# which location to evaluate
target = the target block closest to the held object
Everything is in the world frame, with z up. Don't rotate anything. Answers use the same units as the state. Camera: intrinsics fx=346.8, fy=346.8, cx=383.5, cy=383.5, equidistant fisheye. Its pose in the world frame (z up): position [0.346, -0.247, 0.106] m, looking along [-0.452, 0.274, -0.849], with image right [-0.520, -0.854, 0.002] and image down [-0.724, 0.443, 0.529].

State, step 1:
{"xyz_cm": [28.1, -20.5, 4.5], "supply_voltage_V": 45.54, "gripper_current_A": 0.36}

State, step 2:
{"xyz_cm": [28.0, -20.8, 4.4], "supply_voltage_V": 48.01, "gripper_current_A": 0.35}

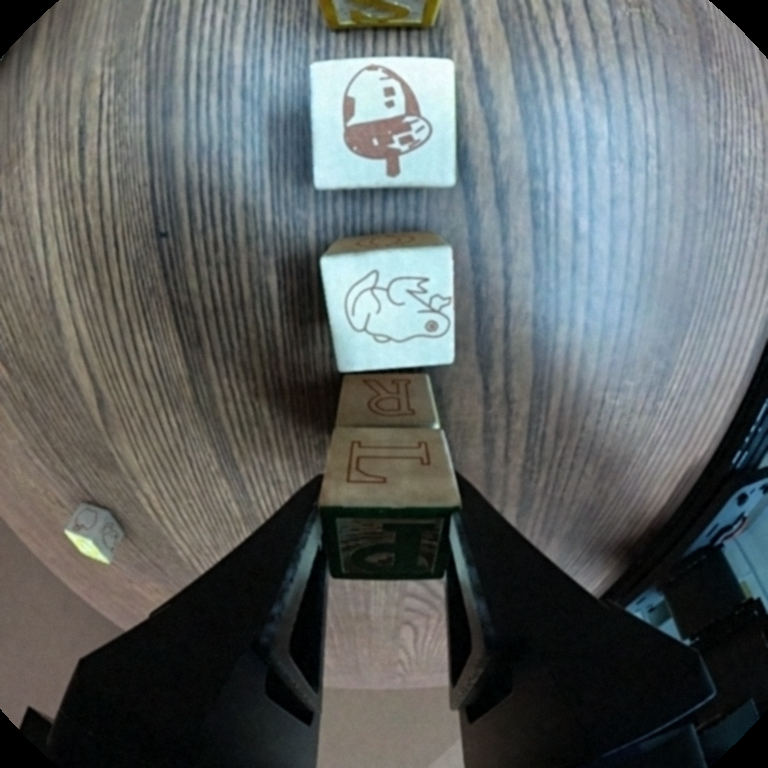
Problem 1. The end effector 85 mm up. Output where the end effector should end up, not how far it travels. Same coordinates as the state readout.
[28.0, -20.8, 12.9]
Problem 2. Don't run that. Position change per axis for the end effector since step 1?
[-0.1, -0.3, -0.1]
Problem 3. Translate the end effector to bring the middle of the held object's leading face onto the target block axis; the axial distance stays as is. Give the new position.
[27.9, -20.7, 4.4]
